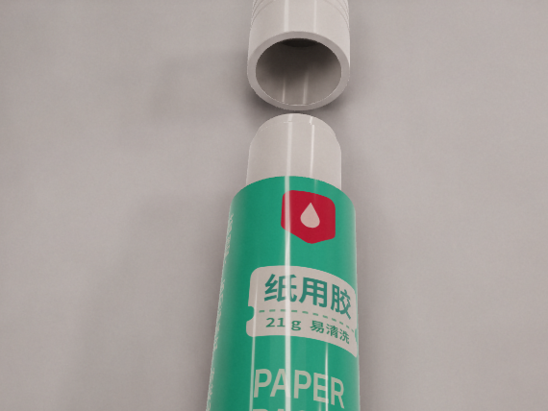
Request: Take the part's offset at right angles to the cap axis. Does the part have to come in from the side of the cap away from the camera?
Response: No
